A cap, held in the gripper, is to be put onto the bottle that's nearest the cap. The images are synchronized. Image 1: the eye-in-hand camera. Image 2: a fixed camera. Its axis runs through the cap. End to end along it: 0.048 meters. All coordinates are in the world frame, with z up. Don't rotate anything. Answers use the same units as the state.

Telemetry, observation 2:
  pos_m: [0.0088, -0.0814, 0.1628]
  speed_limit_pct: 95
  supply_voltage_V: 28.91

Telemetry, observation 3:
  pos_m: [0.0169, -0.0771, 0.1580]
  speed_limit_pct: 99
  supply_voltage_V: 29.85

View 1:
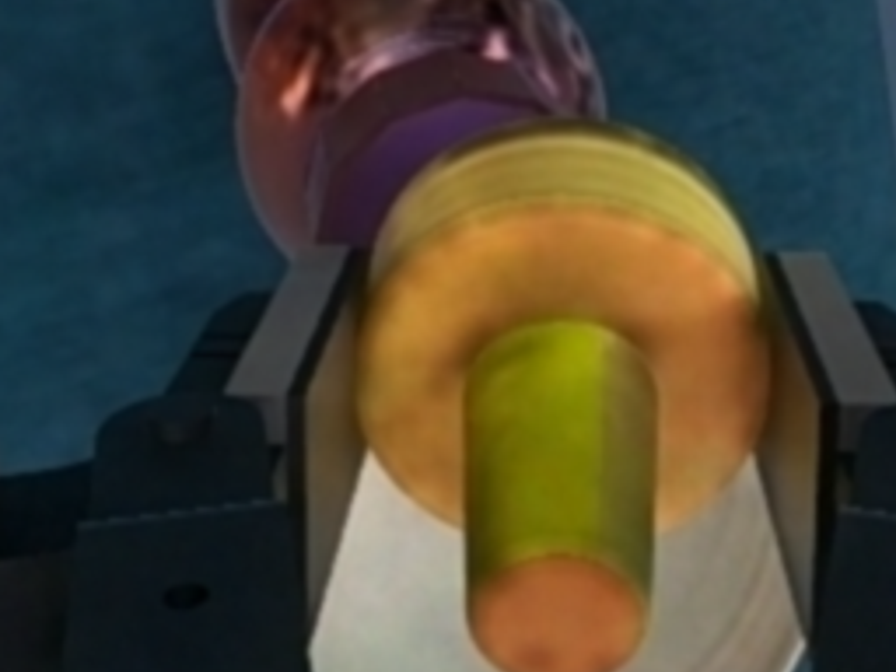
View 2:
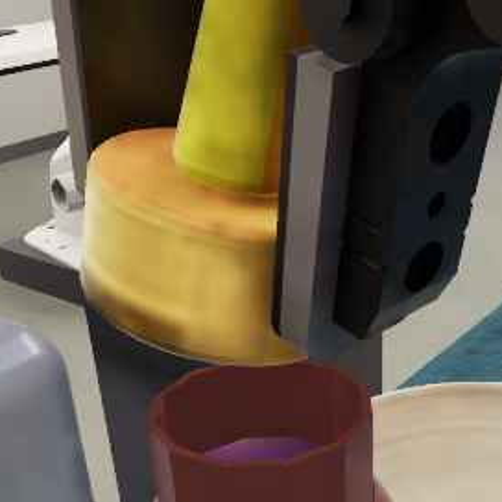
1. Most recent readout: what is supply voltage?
29.85 V
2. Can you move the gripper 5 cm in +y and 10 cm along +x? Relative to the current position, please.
[0.1000, 0.0500, 0.0000]
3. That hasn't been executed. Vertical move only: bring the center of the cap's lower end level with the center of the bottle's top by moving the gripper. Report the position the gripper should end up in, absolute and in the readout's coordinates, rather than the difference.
[0.0169, -0.0771, 0.1423]
